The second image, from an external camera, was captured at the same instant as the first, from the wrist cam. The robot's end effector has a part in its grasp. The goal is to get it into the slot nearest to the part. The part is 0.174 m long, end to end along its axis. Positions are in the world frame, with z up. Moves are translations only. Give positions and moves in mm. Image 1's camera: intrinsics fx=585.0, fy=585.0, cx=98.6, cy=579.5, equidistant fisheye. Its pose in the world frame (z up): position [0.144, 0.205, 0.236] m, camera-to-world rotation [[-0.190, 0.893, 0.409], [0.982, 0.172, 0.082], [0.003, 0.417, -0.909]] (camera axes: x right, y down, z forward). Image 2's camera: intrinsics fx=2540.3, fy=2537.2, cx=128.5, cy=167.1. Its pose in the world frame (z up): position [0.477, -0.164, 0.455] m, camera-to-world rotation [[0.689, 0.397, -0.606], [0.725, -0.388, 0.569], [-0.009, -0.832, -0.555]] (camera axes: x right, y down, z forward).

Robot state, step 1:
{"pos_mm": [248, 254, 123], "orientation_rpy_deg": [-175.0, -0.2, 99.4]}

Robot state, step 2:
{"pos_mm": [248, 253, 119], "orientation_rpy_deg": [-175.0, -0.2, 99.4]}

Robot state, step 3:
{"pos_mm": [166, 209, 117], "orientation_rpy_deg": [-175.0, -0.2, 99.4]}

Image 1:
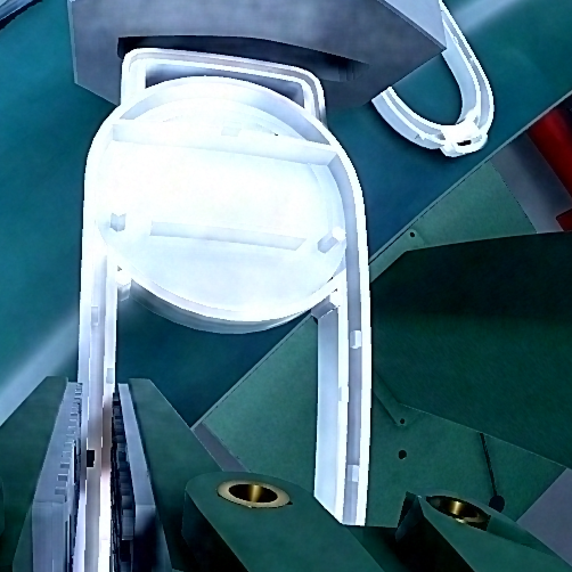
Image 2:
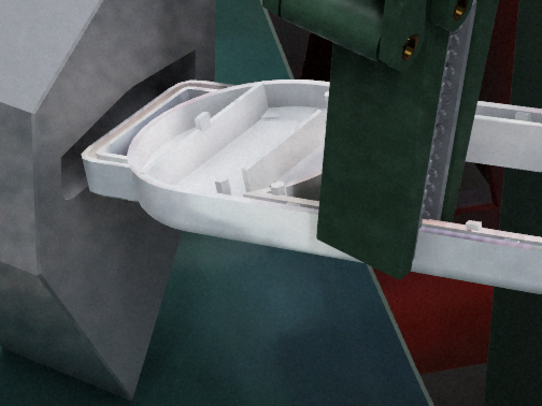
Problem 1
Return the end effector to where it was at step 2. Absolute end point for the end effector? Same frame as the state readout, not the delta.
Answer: [248, 253, 119]
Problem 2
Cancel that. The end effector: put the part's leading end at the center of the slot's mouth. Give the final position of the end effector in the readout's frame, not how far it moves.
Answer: [159, 215, 116]
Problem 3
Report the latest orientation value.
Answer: [-175.0, -0.2, 99.4]
